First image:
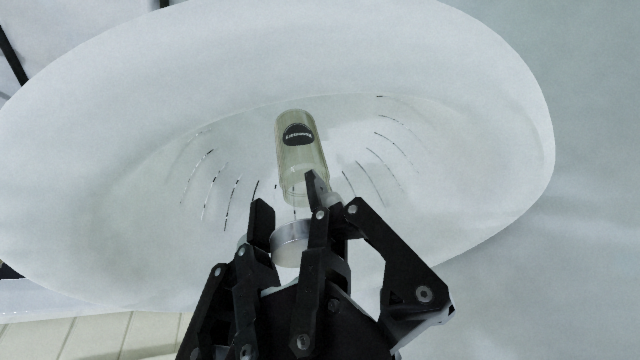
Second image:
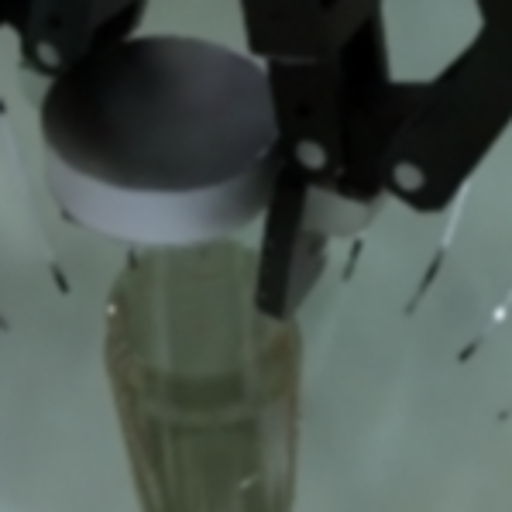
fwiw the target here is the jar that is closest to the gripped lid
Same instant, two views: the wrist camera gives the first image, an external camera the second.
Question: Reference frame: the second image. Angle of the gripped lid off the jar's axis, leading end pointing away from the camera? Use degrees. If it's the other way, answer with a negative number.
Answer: -1

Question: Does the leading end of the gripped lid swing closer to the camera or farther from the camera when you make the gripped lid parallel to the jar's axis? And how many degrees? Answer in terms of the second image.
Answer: Farther, 1°

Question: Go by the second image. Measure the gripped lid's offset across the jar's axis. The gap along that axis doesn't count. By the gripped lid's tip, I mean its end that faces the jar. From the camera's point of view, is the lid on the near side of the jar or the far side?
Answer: The far side.
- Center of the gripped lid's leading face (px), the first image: [302, 235]
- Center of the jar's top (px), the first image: [307, 194]
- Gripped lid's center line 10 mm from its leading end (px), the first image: [304, 249]
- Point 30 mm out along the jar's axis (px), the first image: [313, 228]
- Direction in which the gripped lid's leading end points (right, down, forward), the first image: [-0.20, -0.72, 0.66]
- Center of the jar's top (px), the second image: [199, 304]
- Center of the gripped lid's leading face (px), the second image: [164, 161]
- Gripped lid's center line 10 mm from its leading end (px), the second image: [163, 121]
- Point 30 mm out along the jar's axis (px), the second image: [190, 205]
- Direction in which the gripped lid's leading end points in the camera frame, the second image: [-0.01, 0.79, 0.62]
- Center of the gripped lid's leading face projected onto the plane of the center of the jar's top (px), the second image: [177, 276]
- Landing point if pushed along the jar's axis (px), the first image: [296, 196]
